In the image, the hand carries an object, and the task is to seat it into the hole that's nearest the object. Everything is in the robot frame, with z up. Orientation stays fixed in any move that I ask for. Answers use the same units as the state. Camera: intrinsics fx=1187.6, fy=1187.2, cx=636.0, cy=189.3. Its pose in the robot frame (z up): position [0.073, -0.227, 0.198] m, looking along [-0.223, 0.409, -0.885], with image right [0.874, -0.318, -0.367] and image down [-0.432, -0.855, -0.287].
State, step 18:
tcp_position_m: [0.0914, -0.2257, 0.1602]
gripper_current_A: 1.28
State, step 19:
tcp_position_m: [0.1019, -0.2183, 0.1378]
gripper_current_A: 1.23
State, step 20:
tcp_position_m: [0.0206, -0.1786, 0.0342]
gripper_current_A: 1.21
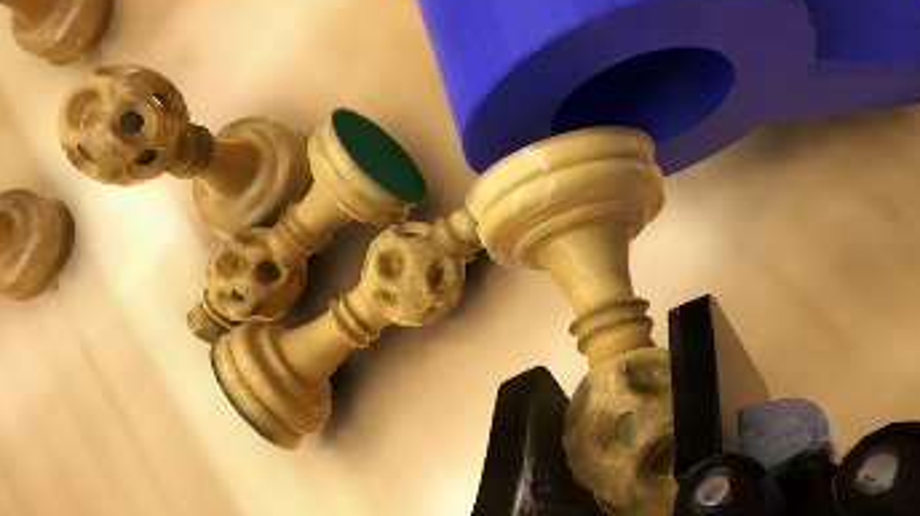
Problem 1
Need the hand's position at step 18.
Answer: [0.0914, -0.2257, 0.1602]

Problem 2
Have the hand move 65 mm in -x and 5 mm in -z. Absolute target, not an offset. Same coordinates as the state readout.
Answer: [-0.0444, -0.1786, 0.0292]

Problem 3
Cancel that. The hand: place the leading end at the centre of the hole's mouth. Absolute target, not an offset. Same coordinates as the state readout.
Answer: [0.0357, -0.1698, 0.0263]
